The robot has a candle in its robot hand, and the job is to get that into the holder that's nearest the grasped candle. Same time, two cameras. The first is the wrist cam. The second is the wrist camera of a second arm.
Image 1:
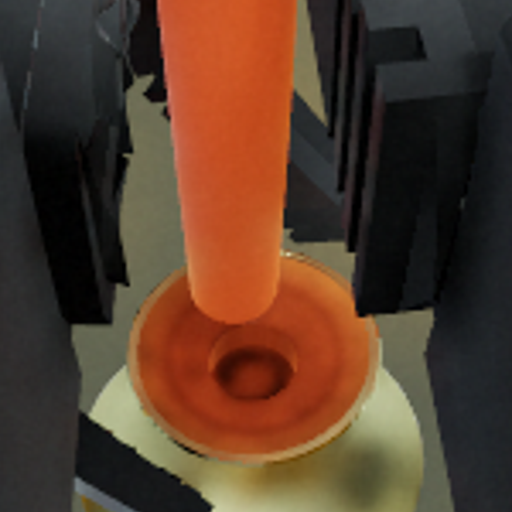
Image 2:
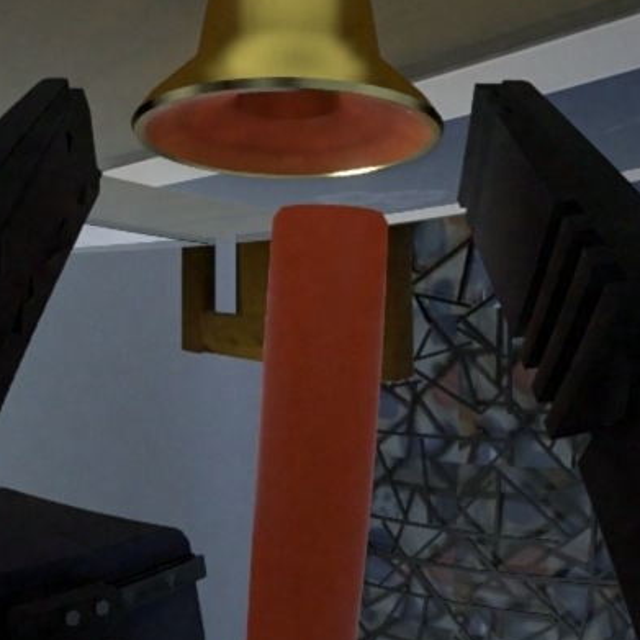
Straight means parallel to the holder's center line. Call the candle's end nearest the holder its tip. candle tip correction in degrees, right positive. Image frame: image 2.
-3
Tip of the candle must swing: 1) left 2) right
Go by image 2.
1
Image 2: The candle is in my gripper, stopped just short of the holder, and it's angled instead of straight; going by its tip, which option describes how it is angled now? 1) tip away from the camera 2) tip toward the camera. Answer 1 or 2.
2
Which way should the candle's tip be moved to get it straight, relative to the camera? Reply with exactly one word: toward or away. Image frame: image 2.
away
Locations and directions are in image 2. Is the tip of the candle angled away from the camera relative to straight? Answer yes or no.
no
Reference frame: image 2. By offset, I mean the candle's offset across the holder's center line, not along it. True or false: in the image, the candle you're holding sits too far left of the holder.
False
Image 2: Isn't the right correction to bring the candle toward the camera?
No
